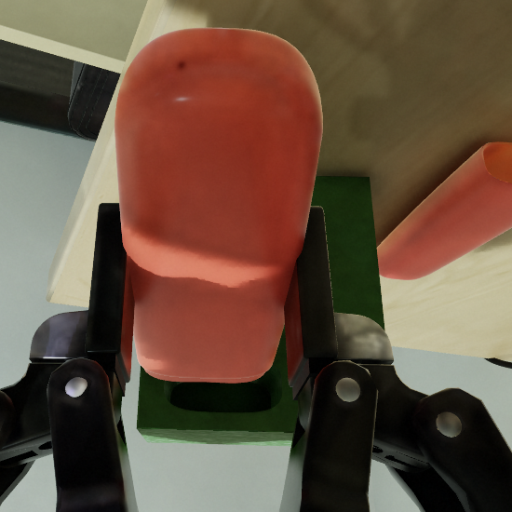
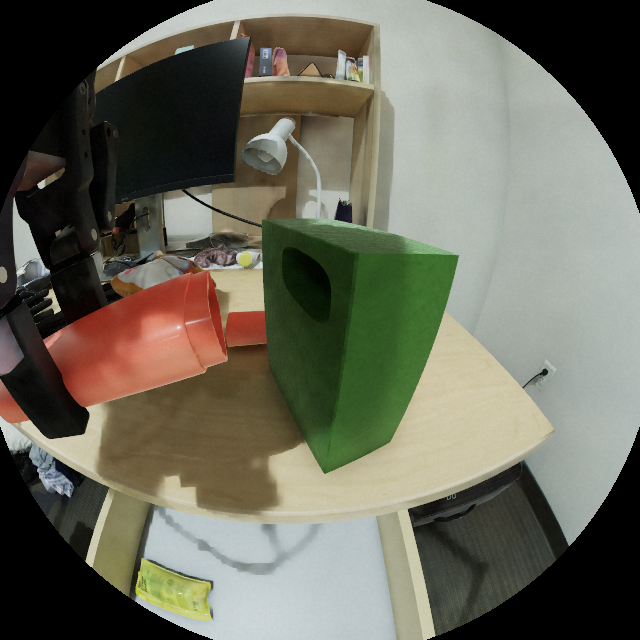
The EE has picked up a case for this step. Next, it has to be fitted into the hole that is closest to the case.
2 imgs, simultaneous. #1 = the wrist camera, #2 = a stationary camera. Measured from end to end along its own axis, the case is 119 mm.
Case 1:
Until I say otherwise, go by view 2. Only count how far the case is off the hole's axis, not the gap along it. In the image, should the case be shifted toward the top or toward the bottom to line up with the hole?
Toward the top
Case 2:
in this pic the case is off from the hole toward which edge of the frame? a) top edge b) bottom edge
b
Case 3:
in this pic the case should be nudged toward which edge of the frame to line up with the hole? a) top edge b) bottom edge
a
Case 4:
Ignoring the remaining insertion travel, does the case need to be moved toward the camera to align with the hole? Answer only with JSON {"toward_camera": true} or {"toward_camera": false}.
{"toward_camera": false}
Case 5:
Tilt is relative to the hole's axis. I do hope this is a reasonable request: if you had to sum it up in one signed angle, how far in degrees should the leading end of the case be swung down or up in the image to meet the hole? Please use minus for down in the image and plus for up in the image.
-8°
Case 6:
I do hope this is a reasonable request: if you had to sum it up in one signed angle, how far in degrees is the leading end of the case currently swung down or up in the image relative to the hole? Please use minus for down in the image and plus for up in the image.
+8°
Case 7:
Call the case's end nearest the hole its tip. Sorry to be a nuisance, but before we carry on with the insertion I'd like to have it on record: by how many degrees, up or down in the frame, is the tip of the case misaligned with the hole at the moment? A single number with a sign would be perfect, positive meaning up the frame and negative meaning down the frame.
+8°
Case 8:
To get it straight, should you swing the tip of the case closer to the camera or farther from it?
farther
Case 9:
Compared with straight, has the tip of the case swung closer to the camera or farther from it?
closer
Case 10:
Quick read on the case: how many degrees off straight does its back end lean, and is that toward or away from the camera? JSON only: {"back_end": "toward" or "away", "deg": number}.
{"back_end": "away", "deg": 5}
